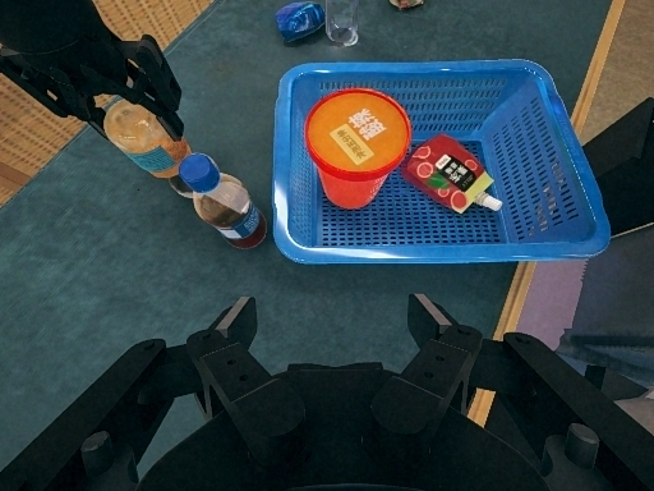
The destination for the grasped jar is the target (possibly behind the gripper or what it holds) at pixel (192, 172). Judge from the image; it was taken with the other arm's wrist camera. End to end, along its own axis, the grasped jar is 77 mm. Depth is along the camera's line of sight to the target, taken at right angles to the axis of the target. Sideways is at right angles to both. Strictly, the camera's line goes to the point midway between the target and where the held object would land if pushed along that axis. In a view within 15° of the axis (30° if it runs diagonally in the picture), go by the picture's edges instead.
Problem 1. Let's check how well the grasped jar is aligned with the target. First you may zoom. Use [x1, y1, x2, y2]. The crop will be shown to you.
[120, 100, 260, 240]
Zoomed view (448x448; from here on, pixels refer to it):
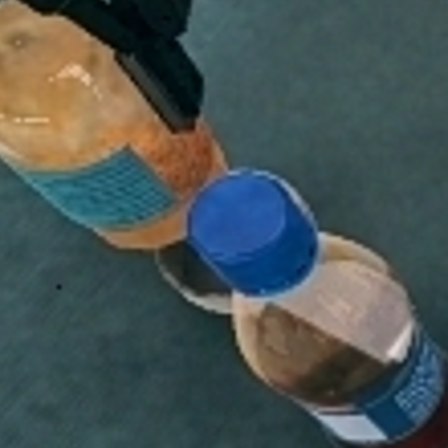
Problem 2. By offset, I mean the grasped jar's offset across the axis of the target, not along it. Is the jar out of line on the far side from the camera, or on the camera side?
On the far side from the camera, 20 mm.
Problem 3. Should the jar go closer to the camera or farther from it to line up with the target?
Closer
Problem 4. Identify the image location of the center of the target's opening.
(231, 232)
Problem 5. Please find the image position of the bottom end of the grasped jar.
(156, 187)
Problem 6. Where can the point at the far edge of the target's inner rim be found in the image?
(191, 190)
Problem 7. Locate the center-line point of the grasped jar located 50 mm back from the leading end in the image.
(77, 102)
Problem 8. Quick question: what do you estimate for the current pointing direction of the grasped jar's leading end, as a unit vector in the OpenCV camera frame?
[0.02, 0.32, 0.95]
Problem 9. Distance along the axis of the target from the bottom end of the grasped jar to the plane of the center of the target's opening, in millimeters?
24 mm
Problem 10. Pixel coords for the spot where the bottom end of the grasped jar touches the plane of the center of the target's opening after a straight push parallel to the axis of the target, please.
(187, 220)
